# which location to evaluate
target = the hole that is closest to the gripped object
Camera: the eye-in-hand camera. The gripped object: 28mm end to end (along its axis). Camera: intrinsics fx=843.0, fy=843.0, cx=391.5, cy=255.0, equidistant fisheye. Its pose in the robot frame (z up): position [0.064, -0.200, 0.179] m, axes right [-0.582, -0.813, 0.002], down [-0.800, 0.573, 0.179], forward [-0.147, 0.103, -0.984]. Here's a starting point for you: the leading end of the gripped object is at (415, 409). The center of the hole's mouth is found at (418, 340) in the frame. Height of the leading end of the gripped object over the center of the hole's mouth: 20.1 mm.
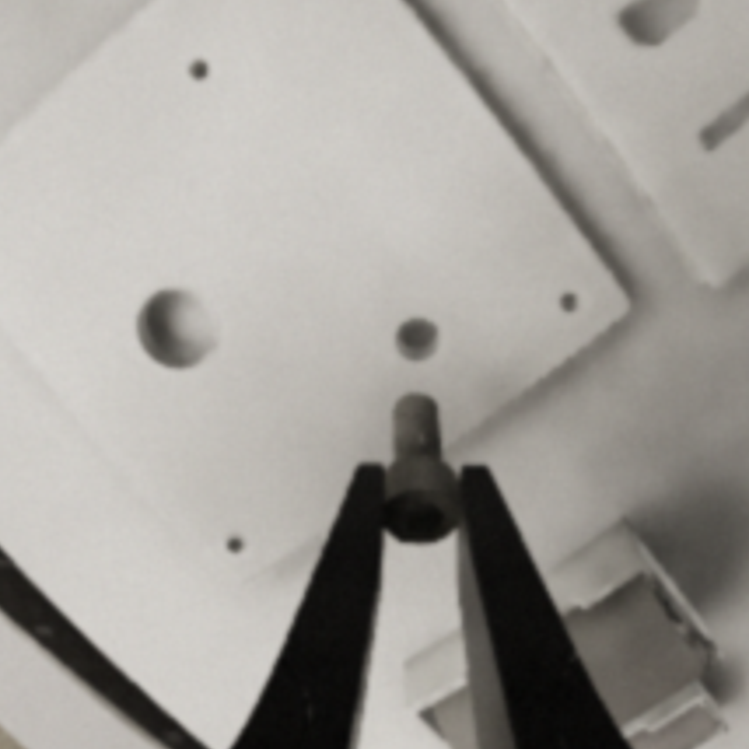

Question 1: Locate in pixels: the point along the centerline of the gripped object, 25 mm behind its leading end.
(420, 503)
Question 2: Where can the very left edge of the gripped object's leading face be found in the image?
(393, 411)
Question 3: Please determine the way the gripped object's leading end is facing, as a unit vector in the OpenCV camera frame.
[-0.01, -0.45, 0.89]
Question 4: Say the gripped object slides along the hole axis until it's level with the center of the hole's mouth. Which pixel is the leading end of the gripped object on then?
(412, 374)
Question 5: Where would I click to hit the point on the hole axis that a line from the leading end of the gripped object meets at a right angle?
(421, 370)
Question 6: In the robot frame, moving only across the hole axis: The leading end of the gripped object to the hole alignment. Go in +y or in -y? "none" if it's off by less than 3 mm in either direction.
-y
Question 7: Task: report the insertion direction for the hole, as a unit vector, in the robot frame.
[0.00, 0.00, -1.00]
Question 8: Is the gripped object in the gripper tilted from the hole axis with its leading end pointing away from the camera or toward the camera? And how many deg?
Toward, 16 degrees
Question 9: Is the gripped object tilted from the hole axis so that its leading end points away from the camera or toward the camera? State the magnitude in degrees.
Toward, 16 degrees
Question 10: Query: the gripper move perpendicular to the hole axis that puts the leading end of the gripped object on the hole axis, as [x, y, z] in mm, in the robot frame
[5.4, -5.1, 0.0]
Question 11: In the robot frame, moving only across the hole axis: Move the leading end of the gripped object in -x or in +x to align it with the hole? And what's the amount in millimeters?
+x, 5.4 mm
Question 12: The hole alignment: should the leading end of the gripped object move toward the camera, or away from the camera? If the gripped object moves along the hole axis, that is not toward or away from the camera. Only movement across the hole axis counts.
Toward
